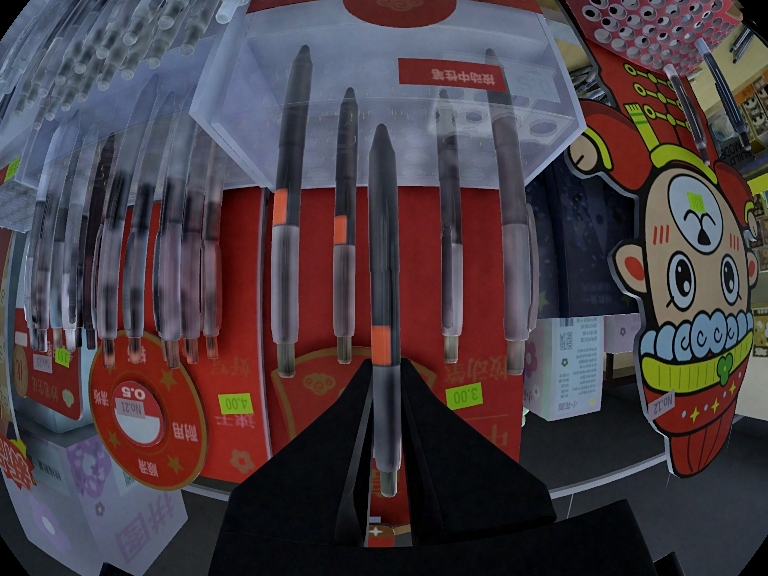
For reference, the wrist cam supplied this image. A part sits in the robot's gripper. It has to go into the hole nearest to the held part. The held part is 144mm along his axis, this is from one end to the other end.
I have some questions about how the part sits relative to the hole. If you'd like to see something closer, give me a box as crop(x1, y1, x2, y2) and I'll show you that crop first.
crop(320, 100, 420, 200)
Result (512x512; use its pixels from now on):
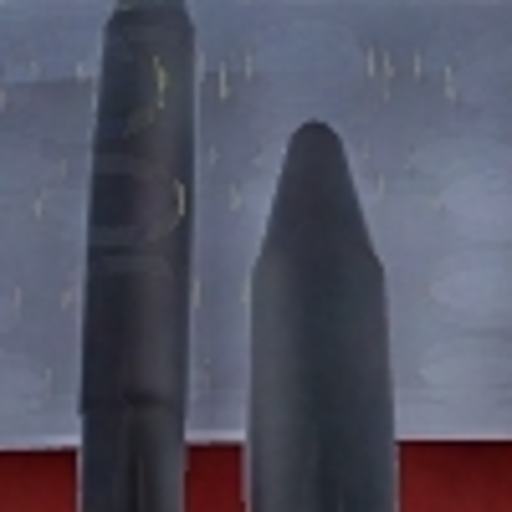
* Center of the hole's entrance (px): (305, 88)
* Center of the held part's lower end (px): (314, 128)
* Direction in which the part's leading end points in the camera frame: [-0.02, -1.00, 0.05]
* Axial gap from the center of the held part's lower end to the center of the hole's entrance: 2.3 mm
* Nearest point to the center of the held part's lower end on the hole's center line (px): (306, 112)
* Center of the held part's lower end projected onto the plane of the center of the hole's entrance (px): (314, 105)

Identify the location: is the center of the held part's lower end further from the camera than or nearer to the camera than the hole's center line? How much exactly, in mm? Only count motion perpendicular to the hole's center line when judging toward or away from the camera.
2.2 mm further

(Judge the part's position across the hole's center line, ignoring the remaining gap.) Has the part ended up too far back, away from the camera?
Yes

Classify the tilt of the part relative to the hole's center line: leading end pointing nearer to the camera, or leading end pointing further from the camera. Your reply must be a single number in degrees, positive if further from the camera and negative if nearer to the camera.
-3
